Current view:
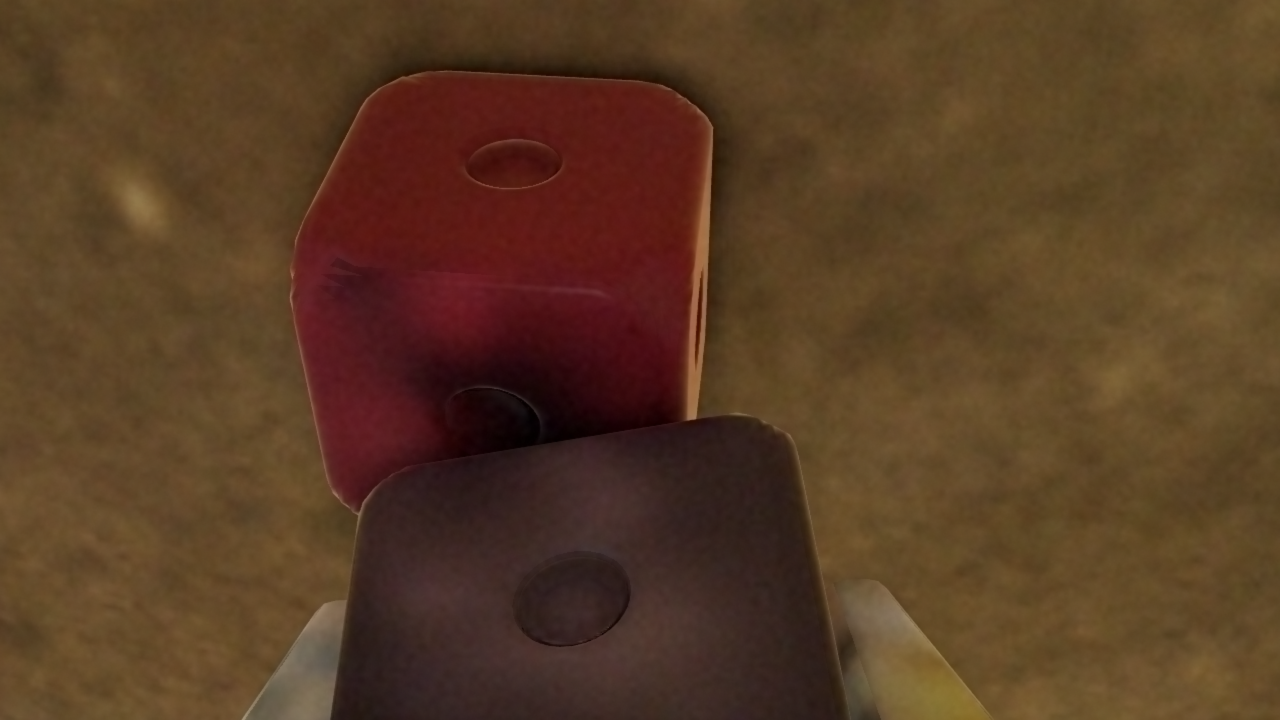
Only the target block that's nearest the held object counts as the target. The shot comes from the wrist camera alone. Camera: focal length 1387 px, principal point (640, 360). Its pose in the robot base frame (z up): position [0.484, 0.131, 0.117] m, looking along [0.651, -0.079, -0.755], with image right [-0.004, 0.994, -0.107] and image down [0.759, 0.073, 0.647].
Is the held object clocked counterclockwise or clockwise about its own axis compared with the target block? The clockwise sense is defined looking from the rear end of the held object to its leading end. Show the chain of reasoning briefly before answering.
Across its leading end, its midline runs from (419, 595) to (801, 535)
Matched to the target block, that would run from (413, 574) to (801, 558)
So it's rolled about 10° counterclockwise
So: Counterclockwise
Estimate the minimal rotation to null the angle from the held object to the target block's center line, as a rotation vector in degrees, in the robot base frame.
[9, 0, 0]
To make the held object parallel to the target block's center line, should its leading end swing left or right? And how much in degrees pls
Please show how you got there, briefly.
Leading end at (608, 566)
10 mm back along its center line: (612, 657)
If it were straight, that would be at (593, 657)
The difference has a component of 18.7 px right
At about 11.96 px/mm, that's 18.7 / 11.96 = 1.6 mm
Its rear end leans asin(1.6 / 10) = 9° that way, so its leading end points left
So: Right, 9°
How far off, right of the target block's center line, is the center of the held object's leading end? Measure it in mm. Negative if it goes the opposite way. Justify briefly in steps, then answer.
Leading end at (608, 566), target block at (490, 427)
Gap along the axis ≈ 3.0 mm
Pushed straight on, it lands at (612, 541)
Its miss has a component of 142.6 px right
Scale that way ≈ 11.4 px/mm
Offset = 142.6 / 11.4 = 12.5 mm
So: 12.5
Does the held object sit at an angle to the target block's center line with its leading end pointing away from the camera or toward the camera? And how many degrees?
Away, 2°
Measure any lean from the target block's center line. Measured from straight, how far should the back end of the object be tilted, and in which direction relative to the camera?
2°, away from the camera
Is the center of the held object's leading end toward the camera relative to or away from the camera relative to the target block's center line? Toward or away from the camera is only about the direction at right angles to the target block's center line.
Away
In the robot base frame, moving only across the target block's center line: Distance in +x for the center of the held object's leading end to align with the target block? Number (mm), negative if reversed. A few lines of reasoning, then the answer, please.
Move right ≈ -12.5 mm, along [0.18, 0.98, 0.00]
Move away from the camera ≈ -10.9 mm, along [0.98, -0.18, 0.00]
x: -12.5 × 0.18 + -10.9 × 0.98 = -12.9 mm
So: -12.9
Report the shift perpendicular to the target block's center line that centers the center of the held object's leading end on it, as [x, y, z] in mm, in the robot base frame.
[-13.0, -10.3, 0.0]
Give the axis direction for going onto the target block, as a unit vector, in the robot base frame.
[0.00, 0.00, -1.00]
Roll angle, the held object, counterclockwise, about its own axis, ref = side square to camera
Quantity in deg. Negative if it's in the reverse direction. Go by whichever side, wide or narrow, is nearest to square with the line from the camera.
9
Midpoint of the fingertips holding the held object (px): (605, 668)
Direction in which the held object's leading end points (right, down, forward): [-0.05, -0.65, 0.76]
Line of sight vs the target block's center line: 45°
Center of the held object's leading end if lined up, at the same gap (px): (484, 452)
